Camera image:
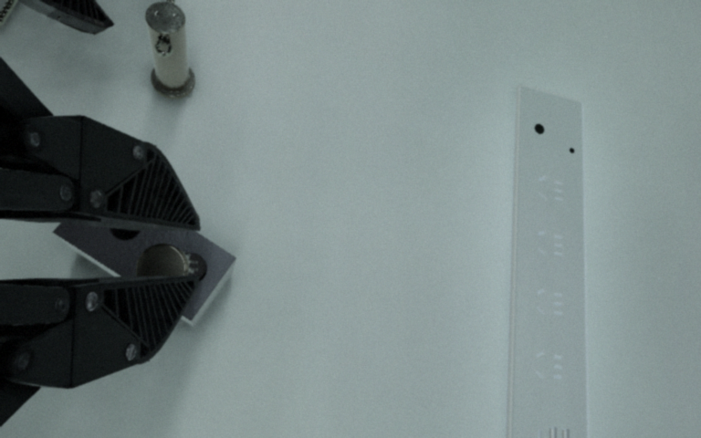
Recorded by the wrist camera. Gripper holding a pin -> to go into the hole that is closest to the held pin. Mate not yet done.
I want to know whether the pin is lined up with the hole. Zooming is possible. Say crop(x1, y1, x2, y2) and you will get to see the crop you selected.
crop(130, 220, 230, 320)
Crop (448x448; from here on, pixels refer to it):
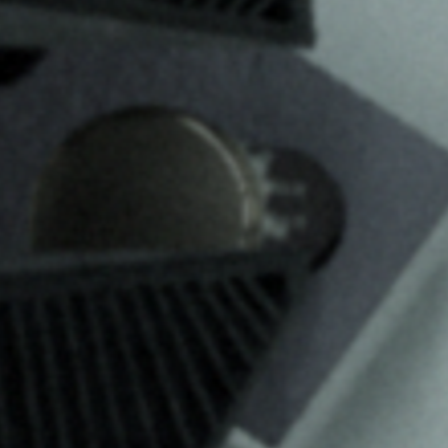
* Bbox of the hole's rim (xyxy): [209, 153, 345, 283]
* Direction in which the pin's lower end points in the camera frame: [-0.14, 0.09, 0.99]
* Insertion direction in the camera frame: [-0.26, 0.26, 0.93]
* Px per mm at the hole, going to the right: 9.5
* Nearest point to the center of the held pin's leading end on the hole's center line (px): (276, 210)
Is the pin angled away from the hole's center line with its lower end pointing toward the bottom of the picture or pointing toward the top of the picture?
Up
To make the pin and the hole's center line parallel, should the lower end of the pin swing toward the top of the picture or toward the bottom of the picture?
Down
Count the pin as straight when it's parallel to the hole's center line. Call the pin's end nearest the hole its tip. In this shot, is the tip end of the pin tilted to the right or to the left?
It's tilted to the right.
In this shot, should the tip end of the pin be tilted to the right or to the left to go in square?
It should be tilted to the left.
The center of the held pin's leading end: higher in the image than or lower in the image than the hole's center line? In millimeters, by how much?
0.0 mm
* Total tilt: 13°
